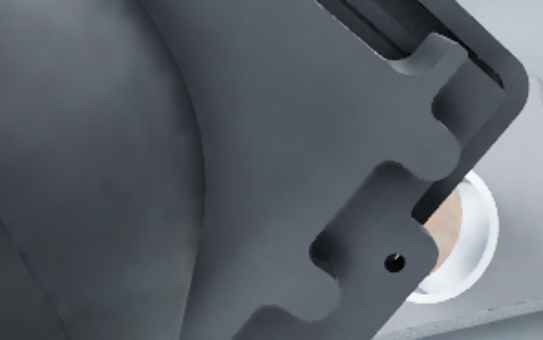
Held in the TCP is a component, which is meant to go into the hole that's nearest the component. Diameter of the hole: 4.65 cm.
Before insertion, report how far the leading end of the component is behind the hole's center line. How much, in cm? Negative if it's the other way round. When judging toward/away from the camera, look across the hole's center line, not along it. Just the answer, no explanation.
-0.3
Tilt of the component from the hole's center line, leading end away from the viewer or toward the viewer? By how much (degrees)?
toward, 1 degree
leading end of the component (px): (399, 218)
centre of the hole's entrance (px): (428, 229)
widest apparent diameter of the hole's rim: 129 px
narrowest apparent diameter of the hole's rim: 116 px
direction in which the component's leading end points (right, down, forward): [0.41, 0.19, 0.89]
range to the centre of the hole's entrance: 25.6 cm
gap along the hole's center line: 2.9 cm
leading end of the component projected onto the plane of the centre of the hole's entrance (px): (433, 232)
